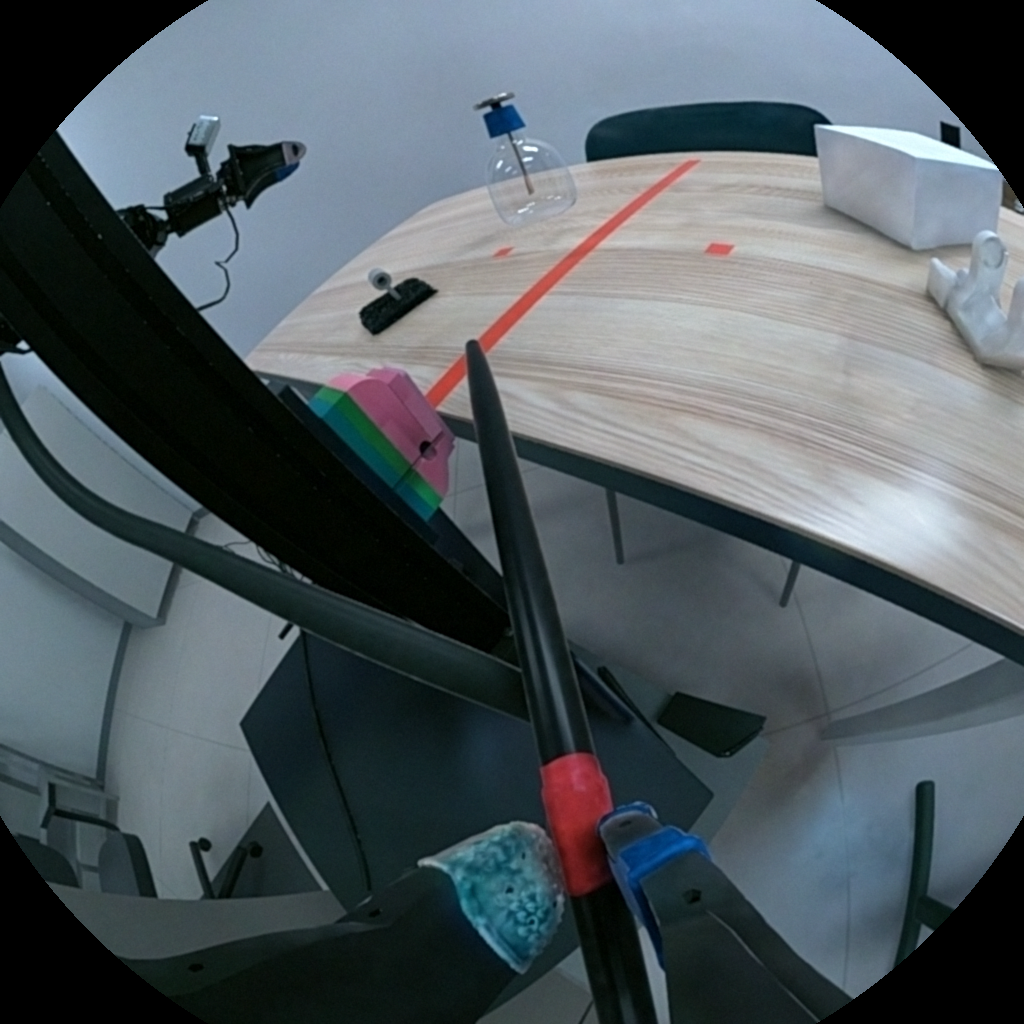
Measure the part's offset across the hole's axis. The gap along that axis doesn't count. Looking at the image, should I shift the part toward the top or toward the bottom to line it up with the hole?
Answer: Shift it toward the bottom of the image.
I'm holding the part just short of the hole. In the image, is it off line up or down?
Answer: up
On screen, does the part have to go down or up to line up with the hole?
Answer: Down
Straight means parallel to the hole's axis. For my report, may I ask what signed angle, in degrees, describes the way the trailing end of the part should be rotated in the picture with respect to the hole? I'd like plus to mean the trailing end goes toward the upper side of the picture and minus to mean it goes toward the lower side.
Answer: +7°
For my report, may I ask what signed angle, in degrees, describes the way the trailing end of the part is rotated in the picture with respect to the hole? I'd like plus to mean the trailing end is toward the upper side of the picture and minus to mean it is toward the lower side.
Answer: -7°
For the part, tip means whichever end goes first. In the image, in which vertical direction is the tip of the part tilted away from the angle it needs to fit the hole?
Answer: Up
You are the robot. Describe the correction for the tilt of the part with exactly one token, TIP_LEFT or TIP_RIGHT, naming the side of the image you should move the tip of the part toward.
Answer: TIP_LEFT
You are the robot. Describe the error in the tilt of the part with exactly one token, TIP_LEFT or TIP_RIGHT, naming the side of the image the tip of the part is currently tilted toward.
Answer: TIP_RIGHT
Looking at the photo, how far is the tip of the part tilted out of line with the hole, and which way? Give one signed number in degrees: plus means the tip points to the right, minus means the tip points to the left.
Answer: 15°
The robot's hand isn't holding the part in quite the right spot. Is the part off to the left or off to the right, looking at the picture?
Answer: It's off to the right.
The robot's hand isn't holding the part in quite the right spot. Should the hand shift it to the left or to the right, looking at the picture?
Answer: It should shift it to the left.
